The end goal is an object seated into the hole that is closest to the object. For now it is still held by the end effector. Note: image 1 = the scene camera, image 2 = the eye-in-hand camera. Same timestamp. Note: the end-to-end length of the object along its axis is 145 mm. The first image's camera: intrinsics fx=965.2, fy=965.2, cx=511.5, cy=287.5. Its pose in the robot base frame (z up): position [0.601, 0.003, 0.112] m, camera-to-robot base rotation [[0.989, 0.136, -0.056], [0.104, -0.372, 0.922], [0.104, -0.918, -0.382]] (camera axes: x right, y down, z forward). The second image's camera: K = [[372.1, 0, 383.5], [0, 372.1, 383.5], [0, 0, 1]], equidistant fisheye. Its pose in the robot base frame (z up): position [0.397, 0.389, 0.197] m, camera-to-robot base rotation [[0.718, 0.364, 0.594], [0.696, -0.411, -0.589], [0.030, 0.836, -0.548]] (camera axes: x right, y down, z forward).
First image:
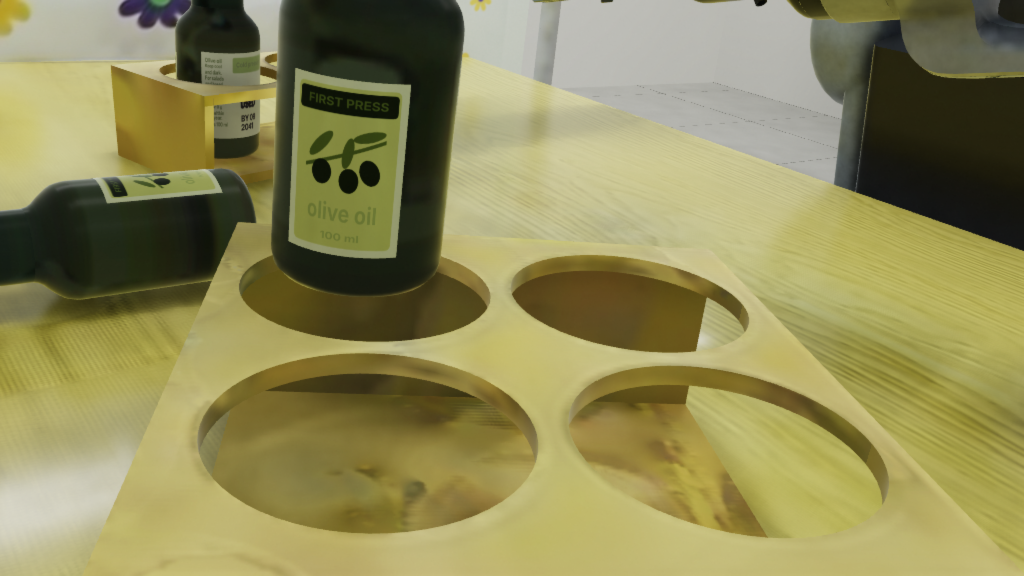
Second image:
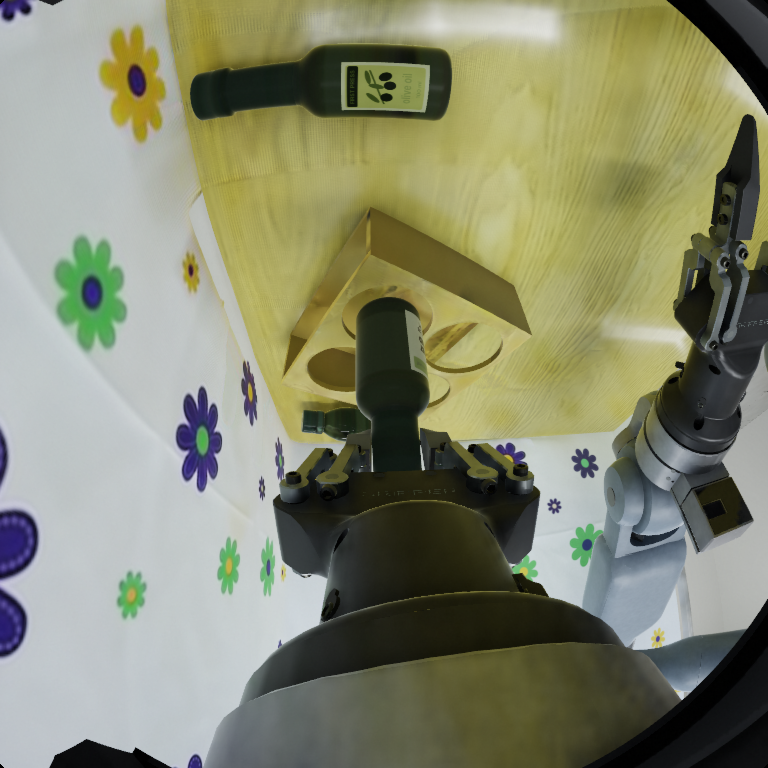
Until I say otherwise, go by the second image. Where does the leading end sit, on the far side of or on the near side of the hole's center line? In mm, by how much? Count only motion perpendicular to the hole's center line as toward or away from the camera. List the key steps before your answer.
The second image: leading end at (387, 316), hole at (387, 319)
The first image: leading end at (355, 269), hole at (367, 286)
Let g be the gap along the axis, d the offset away from the second image's camera, and s the offset to the right in the second image
s ≈ 0.3 mm
In the second image it looks -2.6 mm out along the axis: 0.73 g + 0.68 d = -2.6
In the first image it looks 4.8 mm out along the axis: 0.92 g - 0.33 d + 0.22 s = 4.8
Solving: g = 2.7 mm, d = -6.7 mm
So: 6.7 mm to the near side
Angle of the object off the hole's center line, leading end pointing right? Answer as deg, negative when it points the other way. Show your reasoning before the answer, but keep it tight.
Leading end at (387, 316)
50 mm back along its center line: (391, 372)
If it were straight, that would be at (390, 371)
The difference has a component of 0.8 px right
At about 1.53 px/mm, that's 0.8 / 1.53 = 0.5 mm
Its rear end leans asin(0.5 / 50) = 1° that way, so its leading end points left
So: -1
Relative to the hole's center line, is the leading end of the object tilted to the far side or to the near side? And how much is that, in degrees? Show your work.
Leading end at (387, 316)
50 mm back along its center line: (391, 372)
If it were straight, that would be at (390, 371)
The difference has a component of 1.0 px to the far side
At about 0.88 px/mm, that's 1.0 / 0.88 = 1.1 mm
Its rear end leans asin(1.1 / 50) = 1° that way, so its leading end points to the near side
So: 1 deg to the near side
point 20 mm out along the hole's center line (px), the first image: (370, 218)
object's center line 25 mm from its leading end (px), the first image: (361, 184)
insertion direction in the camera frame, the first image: [-0.10, 0.92, 0.38]
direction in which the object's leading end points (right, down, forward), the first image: [-0.13, 0.91, 0.39]
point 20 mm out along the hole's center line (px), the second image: (388, 340)
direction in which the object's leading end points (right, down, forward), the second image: [-0.04, -0.85, 0.53]
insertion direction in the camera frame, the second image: [-0.03, -0.84, 0.55]
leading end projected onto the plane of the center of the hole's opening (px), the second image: (387, 313)
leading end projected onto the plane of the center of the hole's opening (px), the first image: (355, 278)
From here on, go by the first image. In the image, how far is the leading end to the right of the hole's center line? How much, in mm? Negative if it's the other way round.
-3.5
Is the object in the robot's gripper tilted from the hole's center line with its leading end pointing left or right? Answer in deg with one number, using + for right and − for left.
-1
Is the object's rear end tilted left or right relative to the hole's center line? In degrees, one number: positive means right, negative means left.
1
